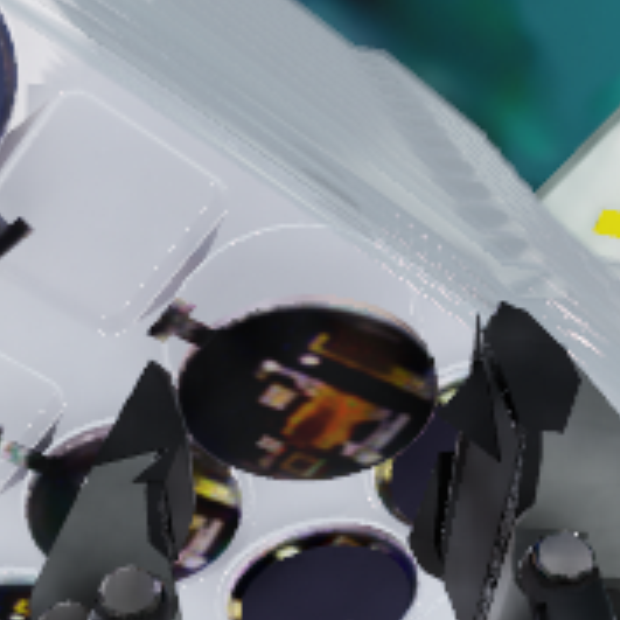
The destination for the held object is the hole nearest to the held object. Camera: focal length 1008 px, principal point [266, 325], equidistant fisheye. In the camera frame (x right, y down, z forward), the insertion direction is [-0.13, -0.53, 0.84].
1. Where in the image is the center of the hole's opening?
[294, 344]

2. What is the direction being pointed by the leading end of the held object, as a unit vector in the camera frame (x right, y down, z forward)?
[-0.01, -0.69, 0.72]

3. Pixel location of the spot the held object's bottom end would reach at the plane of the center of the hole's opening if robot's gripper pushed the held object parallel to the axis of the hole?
[293, 342]

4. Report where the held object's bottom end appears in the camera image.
[306, 389]

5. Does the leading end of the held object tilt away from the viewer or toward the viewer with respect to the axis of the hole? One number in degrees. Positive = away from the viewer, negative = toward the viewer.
-9

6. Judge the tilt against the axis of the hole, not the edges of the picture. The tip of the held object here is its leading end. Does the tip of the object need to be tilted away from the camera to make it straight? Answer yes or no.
yes

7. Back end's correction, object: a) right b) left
a

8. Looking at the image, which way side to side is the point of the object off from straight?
Right
